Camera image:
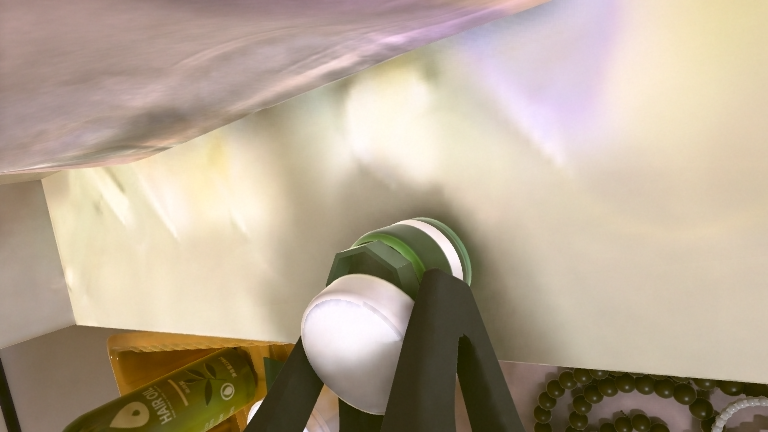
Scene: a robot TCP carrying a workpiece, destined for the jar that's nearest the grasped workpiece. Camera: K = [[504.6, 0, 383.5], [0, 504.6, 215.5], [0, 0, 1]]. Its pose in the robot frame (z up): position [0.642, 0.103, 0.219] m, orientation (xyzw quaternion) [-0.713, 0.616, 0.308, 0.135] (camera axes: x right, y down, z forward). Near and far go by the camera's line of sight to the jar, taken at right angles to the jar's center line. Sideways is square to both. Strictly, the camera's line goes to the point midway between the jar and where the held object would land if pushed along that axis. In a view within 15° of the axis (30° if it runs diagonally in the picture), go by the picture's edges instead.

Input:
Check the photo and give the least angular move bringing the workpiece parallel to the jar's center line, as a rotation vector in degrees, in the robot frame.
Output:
[-7, 8, 0]

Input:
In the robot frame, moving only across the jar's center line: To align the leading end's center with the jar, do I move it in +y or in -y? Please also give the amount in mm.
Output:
7.0 mm +y

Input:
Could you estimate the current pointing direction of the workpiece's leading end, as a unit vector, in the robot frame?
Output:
[0.14, 0.12, -0.98]
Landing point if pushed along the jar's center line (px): [386, 328]

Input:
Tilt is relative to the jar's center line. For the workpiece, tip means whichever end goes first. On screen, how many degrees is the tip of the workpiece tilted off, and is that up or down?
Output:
10°, up
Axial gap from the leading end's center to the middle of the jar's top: 3.7 mm
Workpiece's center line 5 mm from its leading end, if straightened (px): [363, 342]
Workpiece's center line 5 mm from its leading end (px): [365, 345]
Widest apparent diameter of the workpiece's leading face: 138 px
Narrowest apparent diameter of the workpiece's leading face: 94 px
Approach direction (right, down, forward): [0.60, -0.19, 0.77]

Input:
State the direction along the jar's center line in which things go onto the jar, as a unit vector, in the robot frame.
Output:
[0.00, 0.00, -1.00]

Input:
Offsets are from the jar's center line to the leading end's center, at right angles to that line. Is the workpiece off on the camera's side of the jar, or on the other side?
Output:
the camera's side

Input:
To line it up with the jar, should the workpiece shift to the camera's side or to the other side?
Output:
the other side
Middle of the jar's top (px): [365, 297]
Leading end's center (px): [376, 334]
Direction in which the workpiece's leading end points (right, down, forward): [0.51, -0.34, 0.79]
